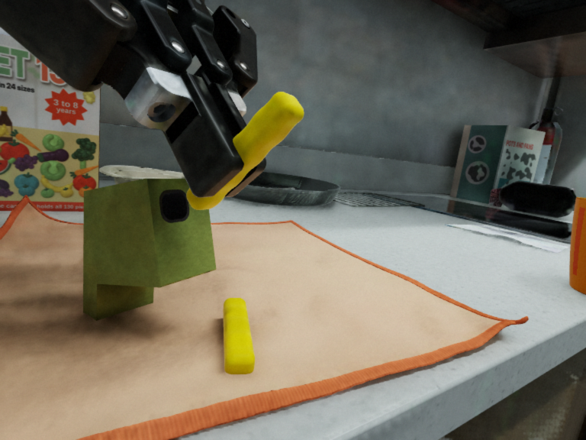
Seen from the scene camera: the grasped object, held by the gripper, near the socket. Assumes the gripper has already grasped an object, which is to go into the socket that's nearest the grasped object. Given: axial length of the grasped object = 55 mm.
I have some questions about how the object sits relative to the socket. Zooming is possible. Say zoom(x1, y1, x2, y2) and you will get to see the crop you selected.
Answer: zoom(110, 70, 280, 240)
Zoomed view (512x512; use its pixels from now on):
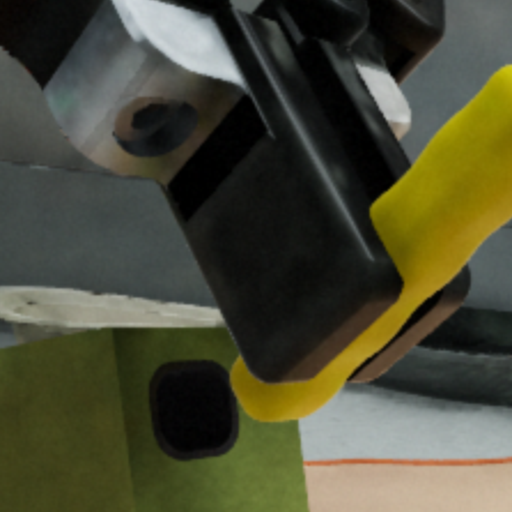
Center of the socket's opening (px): (196, 409)
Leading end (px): (261, 402)
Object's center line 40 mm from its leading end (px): (461, 189)
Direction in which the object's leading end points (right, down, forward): [-0.68, 0.56, 0.47]
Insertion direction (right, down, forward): [-0.85, 0.06, 0.53]
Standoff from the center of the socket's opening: 13 mm
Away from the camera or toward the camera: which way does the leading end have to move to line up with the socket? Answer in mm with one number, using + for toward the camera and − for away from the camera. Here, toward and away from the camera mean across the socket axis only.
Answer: 0
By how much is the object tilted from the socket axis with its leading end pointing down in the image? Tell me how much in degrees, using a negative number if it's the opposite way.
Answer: 30
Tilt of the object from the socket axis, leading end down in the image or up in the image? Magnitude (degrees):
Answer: Down, 30°
